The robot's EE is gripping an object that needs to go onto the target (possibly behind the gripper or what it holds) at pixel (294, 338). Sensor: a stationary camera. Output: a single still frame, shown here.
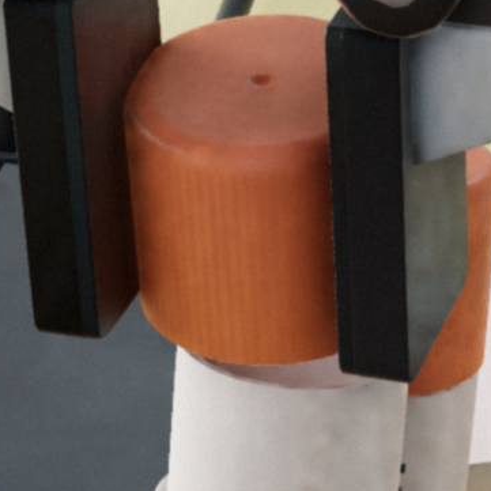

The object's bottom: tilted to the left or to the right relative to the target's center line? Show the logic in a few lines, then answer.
Bottom at [275, 285]
20 mm back along its center line: [264, 118]
If it were straight, that would be at [290, 100]
The difference has a component of 24.6 px to the left
At about 10.18 px/mm, that's 24.6 / 10.18 = 2.4 mm
Its top leans asin(2.4 / 20) = 7° that way, so its bottom points to the right
So: Right

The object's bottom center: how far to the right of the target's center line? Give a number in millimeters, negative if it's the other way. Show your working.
Bottom at [275, 285], target at [294, 338]
Gap along the axis ≈ 5.7 mm
Pushed straight on, it lands at [271, 337]
Its miss has a component of 22.9 px to the left
Scale that way ≈ 9.78 px/mm
Offset = 22.9 / 9.78 = 2.3 mm
So: -2.3

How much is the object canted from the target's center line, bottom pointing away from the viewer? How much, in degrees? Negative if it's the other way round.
+12
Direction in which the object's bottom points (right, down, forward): [0.08, 0.80, 0.60]
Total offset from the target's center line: 2.4 mm
